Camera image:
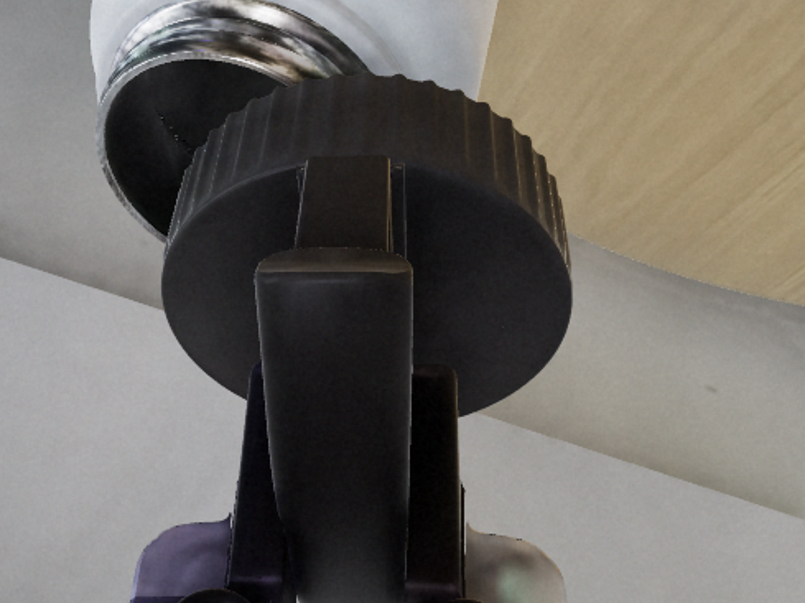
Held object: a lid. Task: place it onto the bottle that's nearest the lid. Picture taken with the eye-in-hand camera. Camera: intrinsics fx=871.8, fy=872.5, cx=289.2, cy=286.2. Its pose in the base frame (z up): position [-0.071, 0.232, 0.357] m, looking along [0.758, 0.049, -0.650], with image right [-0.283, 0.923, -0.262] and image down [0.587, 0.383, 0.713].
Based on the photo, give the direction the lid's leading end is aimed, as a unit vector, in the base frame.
[0.05, -0.16, -0.99]
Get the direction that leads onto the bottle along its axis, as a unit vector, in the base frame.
[0.00, 0.00, -1.00]
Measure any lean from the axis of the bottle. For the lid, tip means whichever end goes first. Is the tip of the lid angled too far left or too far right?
Too far left
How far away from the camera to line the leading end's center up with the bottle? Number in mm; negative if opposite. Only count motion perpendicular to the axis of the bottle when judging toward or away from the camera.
12.9
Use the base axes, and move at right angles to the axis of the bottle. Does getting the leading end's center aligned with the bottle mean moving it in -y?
yes
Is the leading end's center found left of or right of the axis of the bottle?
right
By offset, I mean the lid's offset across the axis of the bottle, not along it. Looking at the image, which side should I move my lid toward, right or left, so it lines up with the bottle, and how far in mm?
Left, 28.4 mm
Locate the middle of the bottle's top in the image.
(227, 177)
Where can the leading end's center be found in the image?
(365, 232)
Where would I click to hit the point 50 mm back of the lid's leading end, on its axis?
(353, 474)
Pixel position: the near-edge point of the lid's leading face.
(440, 80)
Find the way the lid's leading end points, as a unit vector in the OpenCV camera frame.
[0.09, -0.74, 0.67]
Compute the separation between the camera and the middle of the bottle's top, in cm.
17.8 cm
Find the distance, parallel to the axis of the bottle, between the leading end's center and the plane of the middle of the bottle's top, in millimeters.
13.0 mm
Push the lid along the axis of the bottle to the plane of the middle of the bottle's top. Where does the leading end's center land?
(379, 186)
